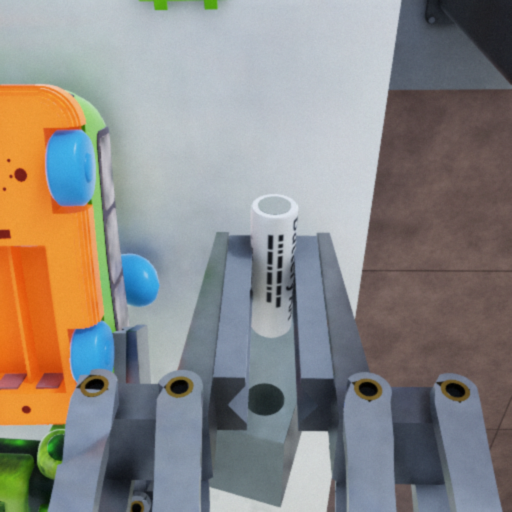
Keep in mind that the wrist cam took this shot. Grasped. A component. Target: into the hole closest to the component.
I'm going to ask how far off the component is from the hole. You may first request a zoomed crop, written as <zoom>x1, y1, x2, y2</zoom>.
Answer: <zoom>140, 200, 410, 470</zoom>
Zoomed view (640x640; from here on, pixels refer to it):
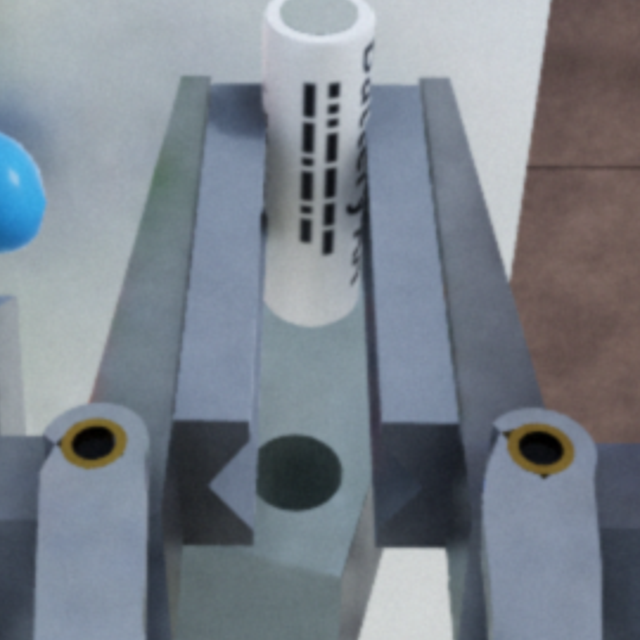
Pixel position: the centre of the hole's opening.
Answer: [295, 471]
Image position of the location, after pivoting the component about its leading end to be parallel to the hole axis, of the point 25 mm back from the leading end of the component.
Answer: [313, 169]
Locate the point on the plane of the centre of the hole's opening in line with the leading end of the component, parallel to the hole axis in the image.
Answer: [306, 448]
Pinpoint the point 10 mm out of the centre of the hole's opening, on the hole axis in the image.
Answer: [296, 431]
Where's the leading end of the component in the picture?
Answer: [310, 300]
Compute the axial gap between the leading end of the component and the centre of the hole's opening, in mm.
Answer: 33.9
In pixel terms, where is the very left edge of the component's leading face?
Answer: [264, 299]
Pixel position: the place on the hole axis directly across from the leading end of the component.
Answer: [298, 323]
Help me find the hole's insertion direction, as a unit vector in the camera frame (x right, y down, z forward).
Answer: [0.00, 0.79, 0.61]
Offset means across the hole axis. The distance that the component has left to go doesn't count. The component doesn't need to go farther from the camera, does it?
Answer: No, it doesn't.
